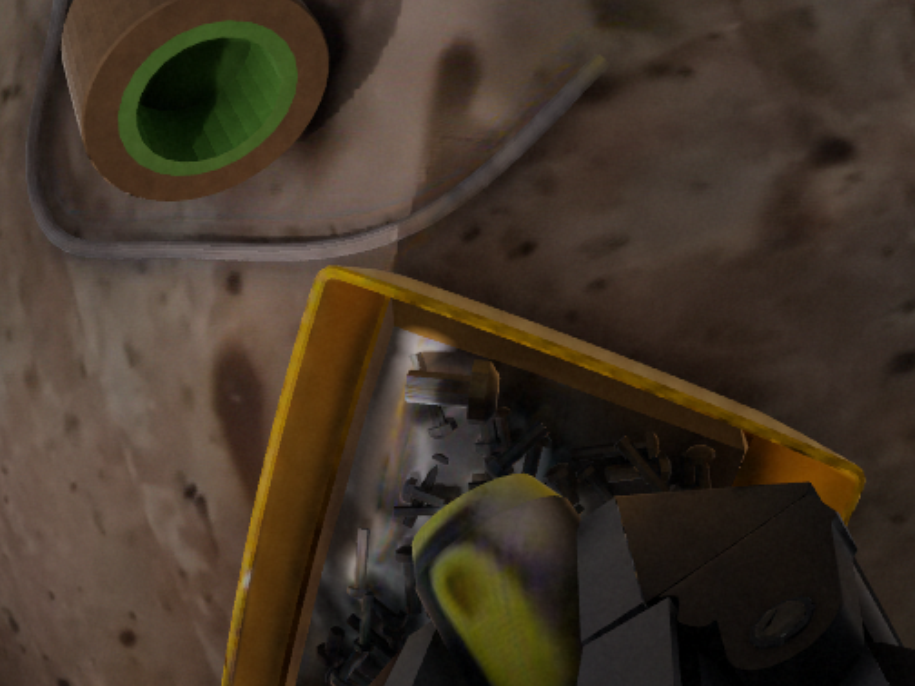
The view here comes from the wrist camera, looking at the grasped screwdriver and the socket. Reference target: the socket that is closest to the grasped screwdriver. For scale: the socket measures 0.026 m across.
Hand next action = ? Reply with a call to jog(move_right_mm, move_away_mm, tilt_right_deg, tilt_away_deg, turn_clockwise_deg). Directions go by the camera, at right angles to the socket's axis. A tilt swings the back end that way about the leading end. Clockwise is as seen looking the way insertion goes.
jog(-3.8, -13.3, 1, 5, 0)
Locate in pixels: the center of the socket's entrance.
(209, 102)
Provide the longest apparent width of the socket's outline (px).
155 px
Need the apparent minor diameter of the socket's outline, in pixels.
111 px
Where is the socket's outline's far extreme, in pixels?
(235, 148)
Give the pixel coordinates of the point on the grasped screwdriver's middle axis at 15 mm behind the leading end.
(524, 599)
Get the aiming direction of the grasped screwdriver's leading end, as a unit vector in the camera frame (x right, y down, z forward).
[-0.53, -0.80, 0.28]
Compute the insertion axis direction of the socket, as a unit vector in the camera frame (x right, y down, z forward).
[-0.55, -0.82, 0.18]
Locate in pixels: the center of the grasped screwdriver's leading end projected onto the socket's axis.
(429, 499)
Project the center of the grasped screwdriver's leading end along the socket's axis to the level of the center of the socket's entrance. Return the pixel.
(253, 139)
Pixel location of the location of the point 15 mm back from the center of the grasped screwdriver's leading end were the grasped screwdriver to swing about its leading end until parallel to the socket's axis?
(528, 599)
